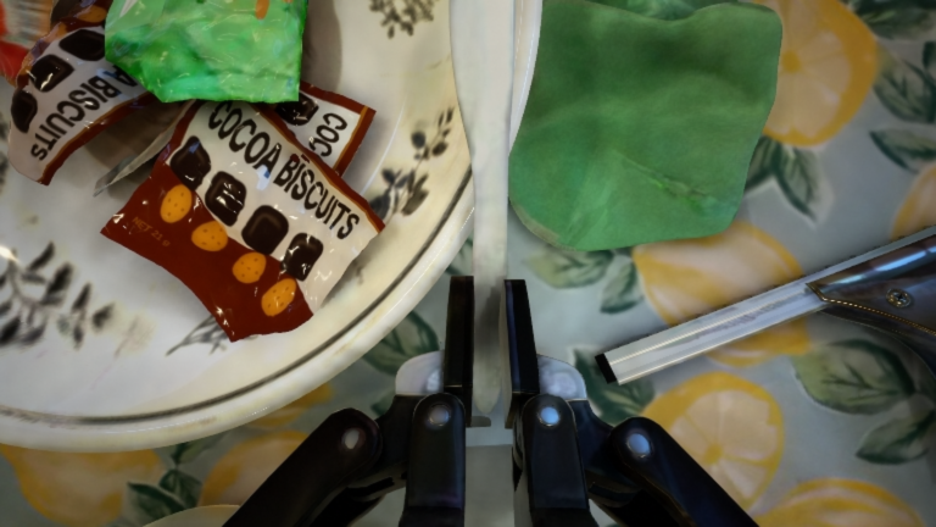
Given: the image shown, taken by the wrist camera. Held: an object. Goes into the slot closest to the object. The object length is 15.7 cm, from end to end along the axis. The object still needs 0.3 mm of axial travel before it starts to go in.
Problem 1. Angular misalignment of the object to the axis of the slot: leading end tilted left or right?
left

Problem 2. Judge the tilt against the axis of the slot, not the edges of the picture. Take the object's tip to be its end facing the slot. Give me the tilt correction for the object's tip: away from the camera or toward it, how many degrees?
Away from the camera, 9.2°

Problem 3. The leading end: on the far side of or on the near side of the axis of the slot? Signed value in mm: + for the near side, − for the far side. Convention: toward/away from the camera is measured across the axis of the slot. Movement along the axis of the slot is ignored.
-3

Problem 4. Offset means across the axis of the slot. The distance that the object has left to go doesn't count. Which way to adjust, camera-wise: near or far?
Near.

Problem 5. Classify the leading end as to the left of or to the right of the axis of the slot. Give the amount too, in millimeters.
6 mm right

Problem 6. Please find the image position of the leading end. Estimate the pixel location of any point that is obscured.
[486, 413]

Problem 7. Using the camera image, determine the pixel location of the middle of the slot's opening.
[469, 421]

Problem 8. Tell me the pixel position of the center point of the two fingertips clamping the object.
[485, 298]

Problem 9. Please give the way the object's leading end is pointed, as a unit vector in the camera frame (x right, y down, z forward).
[0.02, 0.92, 0.38]

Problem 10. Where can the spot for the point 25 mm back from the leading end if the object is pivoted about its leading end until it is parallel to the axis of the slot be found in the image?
[481, 363]
